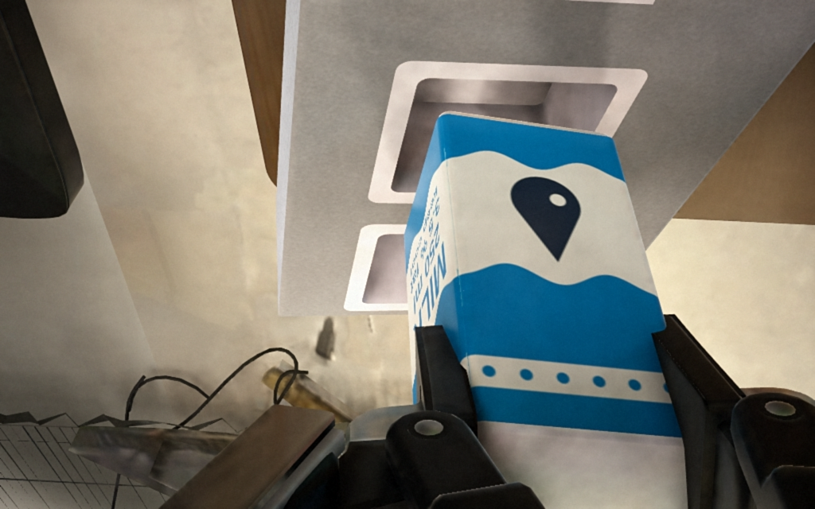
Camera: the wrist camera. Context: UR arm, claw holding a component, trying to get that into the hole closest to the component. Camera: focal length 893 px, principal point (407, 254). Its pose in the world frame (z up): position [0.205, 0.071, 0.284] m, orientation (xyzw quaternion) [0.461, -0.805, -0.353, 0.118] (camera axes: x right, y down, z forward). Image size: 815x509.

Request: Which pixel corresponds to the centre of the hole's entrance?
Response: (497, 142)

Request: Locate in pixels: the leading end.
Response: (502, 182)

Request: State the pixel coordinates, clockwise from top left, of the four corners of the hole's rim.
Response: (418, 77), (621, 84), (559, 194), (389, 192)

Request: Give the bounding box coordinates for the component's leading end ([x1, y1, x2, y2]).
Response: [403, 106, 612, 247]

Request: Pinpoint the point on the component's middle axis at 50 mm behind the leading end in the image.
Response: (530, 364)

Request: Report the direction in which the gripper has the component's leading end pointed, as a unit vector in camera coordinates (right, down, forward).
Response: [-0.04, -0.75, 0.66]

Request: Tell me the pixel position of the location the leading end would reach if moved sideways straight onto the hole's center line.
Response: (503, 183)

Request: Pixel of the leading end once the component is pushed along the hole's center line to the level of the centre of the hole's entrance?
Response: (495, 141)

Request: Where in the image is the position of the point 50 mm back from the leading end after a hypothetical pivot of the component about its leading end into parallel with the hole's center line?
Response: (536, 391)

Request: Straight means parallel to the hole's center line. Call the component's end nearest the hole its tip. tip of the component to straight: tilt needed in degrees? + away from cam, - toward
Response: -14°

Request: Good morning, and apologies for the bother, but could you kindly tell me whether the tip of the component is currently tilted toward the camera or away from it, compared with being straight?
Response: Away

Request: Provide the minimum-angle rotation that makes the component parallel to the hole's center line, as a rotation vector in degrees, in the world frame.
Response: [-5, -13, -2]

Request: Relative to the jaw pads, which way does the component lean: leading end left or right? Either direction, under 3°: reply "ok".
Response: ok

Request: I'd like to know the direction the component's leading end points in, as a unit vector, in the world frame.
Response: [0.17, 0.09, -0.98]

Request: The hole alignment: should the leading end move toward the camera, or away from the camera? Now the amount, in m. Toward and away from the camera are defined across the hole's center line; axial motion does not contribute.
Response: 0.000 m

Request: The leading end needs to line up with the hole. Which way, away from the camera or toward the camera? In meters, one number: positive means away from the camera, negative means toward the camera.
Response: 0.000

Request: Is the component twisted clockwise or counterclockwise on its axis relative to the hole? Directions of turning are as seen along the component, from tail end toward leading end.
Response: clockwise

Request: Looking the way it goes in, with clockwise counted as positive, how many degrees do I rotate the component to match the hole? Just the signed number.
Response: -3

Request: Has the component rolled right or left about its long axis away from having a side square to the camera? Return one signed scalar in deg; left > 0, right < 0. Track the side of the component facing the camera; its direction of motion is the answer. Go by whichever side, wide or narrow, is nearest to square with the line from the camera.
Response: -22

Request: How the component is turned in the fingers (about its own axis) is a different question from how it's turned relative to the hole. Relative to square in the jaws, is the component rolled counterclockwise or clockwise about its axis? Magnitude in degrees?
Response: clockwise, 12°
